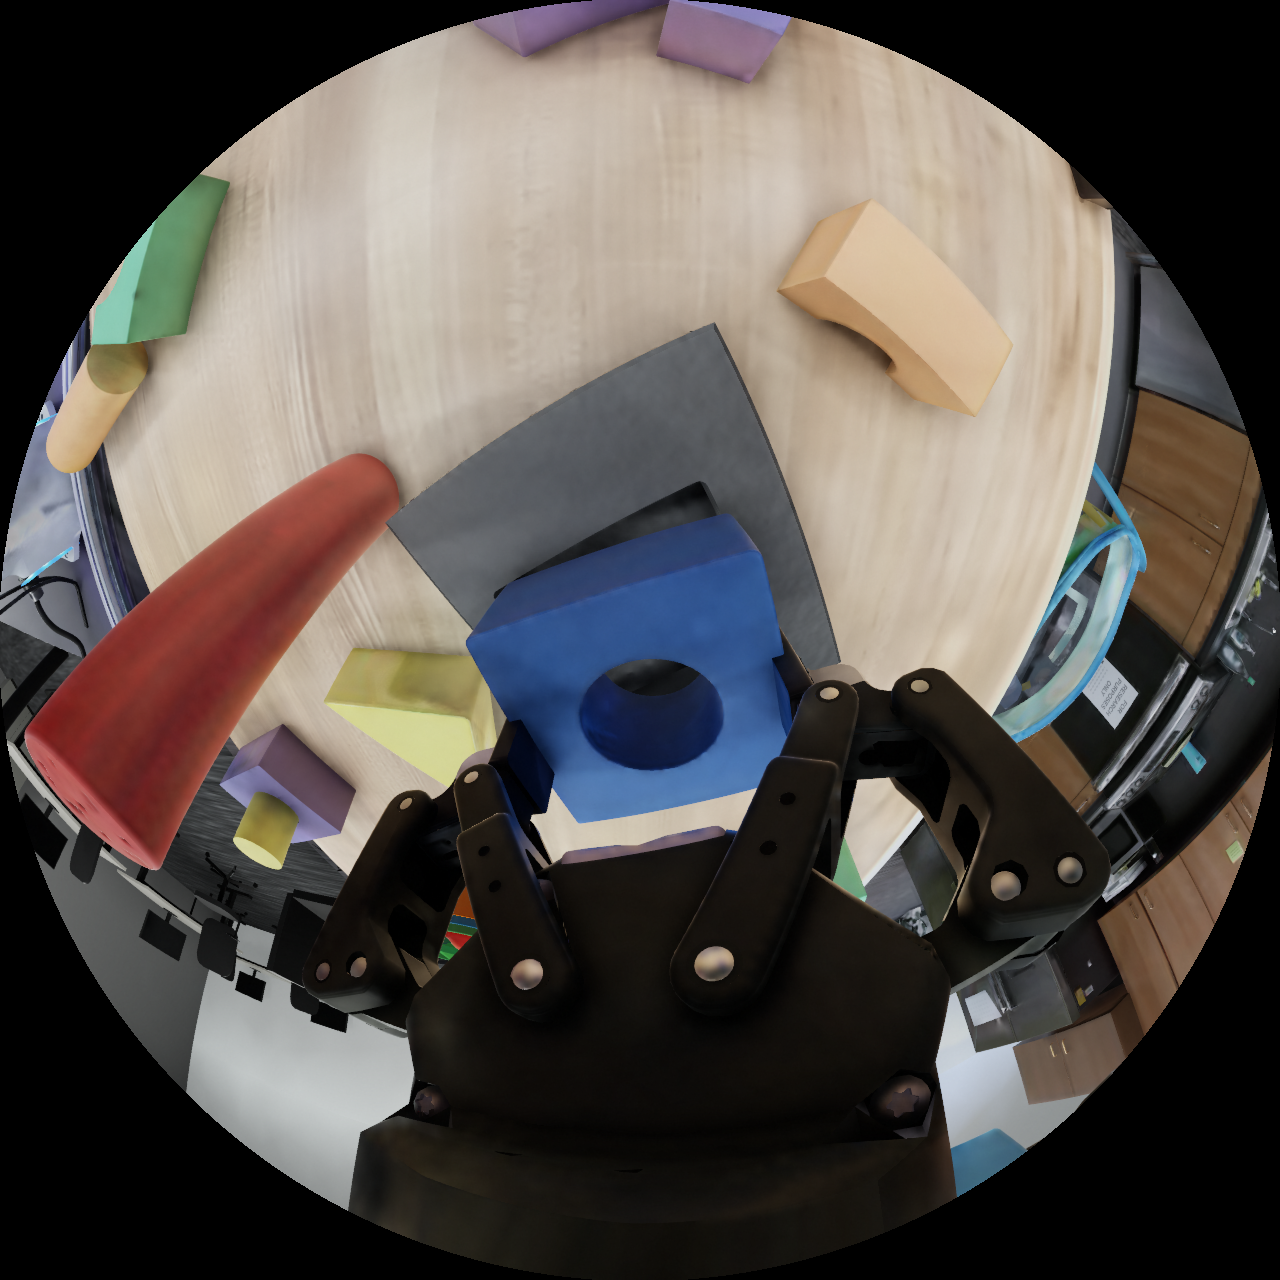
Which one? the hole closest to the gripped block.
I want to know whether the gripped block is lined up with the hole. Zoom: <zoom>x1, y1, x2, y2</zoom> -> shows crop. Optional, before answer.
<zoom>450, 290, 930, 770</zoom>
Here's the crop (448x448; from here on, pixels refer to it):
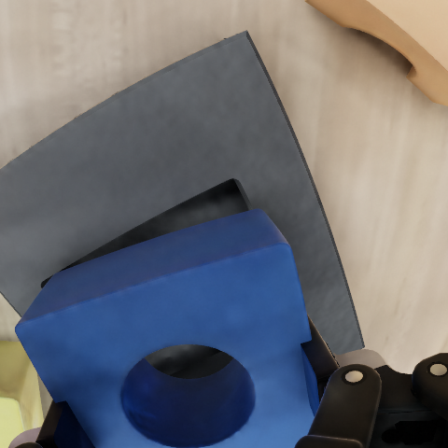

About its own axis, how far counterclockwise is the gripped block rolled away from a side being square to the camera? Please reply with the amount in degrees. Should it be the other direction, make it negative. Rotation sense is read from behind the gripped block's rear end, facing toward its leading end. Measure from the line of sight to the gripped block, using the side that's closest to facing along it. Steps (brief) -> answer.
Across its leading end, its midline runs from (93, 361) to (289, 306)
Square to the camera, that would run from (84, 334) to (290, 334)
So it's rolled about 18° counterclockwise
So: 18

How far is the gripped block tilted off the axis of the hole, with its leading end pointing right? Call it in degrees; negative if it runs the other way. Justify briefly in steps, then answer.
Leading end at (187, 334)
30 mm back along its center line: (187, 385)
If it were straight, that would be at (197, 393)
The difference has a component of 8.7 px left
At about 3.32 px/mm, that's 8.7 / 3.32 = 2.6 mm
Its rear end leans asin(2.6 / 30) = 5° that way, so its leading end points right
So: 5

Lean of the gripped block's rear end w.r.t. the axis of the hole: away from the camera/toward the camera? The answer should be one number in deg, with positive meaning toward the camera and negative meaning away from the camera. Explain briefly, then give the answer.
If it were straight, the gripped block would be seen about 37° from end-on
It's seen about 30° from end-on
Its rear end leans 37 - 30 = 7° toward the camera, so its leading end points away from the camera
So: 7

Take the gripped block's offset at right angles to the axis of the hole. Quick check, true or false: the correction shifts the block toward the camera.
True

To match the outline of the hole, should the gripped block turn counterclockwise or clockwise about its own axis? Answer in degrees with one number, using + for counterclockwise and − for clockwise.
9

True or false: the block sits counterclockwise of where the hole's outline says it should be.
False.
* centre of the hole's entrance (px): (185, 315)
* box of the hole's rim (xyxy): [37, 174, 310, 415]
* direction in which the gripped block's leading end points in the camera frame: [0.02, -0.49, 0.87]
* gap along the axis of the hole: 10.1 mm
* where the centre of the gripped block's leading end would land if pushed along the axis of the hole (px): (184, 319)
